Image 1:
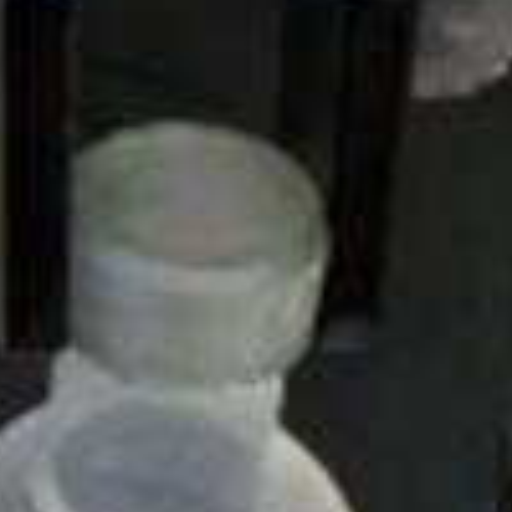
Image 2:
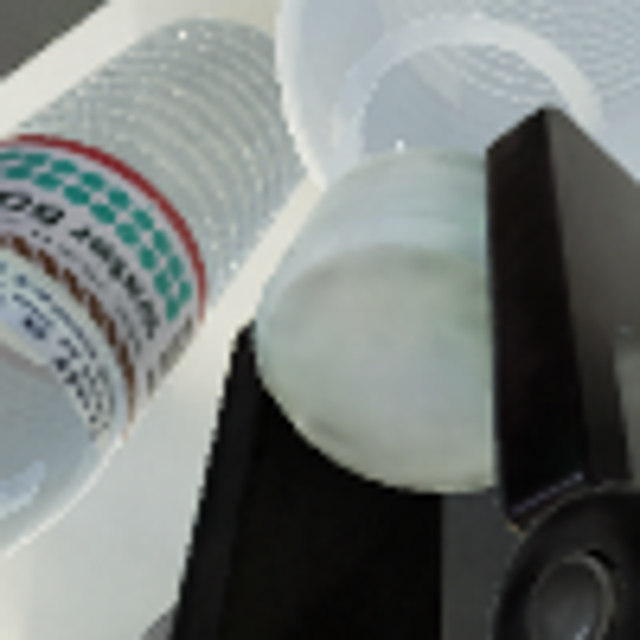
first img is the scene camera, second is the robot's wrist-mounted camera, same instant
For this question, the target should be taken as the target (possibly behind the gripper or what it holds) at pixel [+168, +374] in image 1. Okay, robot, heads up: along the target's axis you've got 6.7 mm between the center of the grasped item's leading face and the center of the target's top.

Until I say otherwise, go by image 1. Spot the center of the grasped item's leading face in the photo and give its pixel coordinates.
[182, 303]
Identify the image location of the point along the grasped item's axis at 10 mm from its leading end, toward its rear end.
[191, 226]
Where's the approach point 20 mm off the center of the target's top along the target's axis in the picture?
[184, 223]
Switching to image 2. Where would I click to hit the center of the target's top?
[445, 211]
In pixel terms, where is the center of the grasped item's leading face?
[444, 281]
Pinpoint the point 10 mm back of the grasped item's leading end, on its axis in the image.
[421, 345]
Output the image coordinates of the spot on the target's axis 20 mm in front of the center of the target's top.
[397, 328]
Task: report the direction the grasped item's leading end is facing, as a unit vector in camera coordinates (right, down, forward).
[0.15, -0.48, 0.86]
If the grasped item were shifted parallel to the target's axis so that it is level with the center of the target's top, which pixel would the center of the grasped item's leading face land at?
[457, 245]
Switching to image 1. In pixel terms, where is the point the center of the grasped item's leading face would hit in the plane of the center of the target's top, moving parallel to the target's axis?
[177, 350]
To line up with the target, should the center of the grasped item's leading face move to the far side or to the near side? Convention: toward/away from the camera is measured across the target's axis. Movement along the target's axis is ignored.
near side
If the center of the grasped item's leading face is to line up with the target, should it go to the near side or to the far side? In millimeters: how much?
near side, 4 mm
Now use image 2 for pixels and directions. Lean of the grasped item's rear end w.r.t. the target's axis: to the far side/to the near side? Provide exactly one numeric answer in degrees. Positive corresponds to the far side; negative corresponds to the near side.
0
